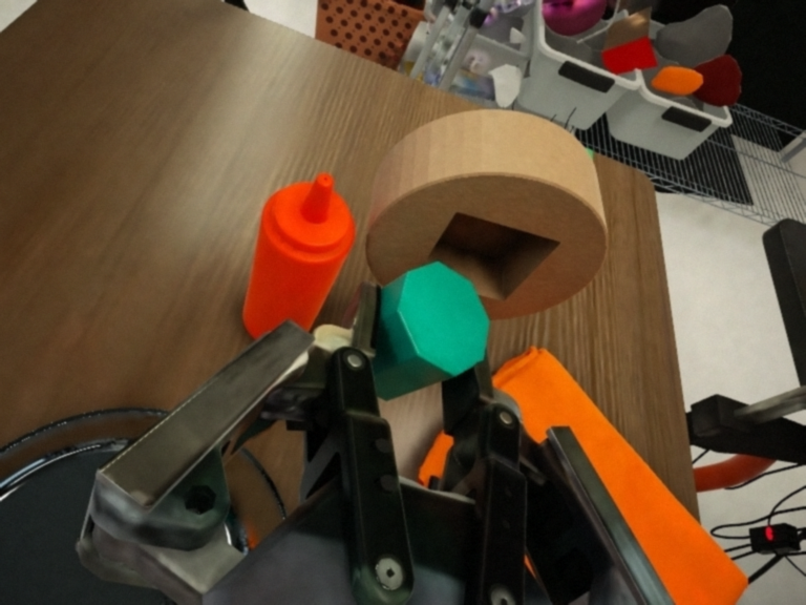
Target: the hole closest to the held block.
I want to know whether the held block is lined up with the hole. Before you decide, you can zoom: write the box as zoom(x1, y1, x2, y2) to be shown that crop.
zoom(230, 80, 690, 540)
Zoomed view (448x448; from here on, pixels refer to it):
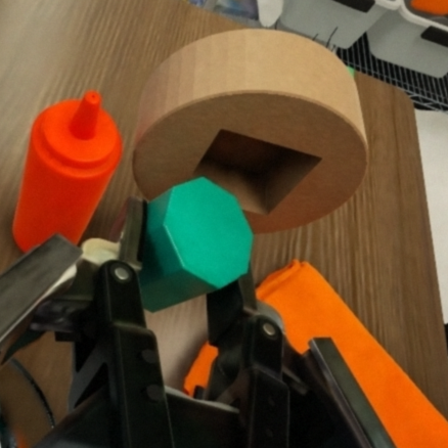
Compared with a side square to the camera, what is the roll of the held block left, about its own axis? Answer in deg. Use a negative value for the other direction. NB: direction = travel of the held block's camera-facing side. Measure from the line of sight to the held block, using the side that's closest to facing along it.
-31
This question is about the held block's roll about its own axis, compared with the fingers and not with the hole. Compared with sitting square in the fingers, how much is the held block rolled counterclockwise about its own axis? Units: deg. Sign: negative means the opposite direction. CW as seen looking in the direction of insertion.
-12
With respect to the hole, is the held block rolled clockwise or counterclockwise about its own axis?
clockwise
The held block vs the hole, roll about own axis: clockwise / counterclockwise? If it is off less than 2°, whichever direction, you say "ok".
clockwise
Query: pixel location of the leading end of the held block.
(186, 206)
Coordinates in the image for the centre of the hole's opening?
(246, 177)
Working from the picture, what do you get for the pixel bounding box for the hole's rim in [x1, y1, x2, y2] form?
[179, 128, 323, 215]
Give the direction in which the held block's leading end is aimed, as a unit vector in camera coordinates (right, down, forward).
[0.19, -0.83, 0.53]
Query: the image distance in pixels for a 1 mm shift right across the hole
2.5
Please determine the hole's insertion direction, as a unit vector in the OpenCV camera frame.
[0.07, -0.84, 0.53]
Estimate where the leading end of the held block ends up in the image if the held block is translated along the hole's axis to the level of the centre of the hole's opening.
(188, 173)
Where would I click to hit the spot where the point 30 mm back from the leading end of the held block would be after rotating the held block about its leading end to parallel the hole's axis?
(182, 276)
